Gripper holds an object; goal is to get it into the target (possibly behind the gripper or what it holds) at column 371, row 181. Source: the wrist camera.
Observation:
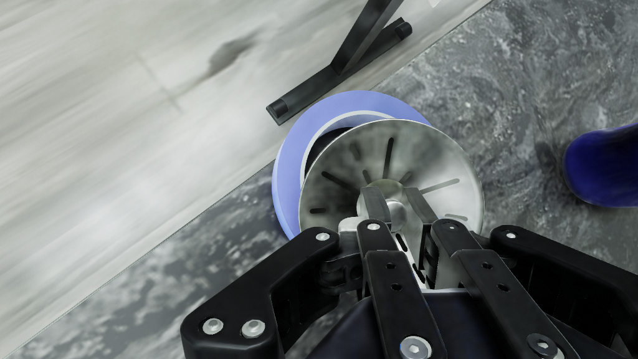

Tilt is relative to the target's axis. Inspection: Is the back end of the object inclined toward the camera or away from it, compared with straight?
The back end is inclined 16° toward the camera.

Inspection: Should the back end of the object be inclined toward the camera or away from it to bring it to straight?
The back end should be inclined 16° away from the camera.

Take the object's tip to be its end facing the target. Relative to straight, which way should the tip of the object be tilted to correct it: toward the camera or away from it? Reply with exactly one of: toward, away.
toward

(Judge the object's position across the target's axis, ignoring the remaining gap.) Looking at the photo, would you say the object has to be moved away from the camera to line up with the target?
Yes

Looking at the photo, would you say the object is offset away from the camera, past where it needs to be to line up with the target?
No

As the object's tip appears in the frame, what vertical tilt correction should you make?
Tip tilted down

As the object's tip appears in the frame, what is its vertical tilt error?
Tip tilted up

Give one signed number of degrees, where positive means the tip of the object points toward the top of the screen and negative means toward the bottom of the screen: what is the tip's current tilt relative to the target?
11

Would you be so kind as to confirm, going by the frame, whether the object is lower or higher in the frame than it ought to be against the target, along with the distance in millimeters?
Lower, 14.2 mm

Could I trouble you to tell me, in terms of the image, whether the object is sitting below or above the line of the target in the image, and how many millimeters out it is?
Below, 14.2 mm

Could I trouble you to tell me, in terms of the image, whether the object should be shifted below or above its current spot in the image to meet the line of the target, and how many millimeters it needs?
Above, 14.2 mm
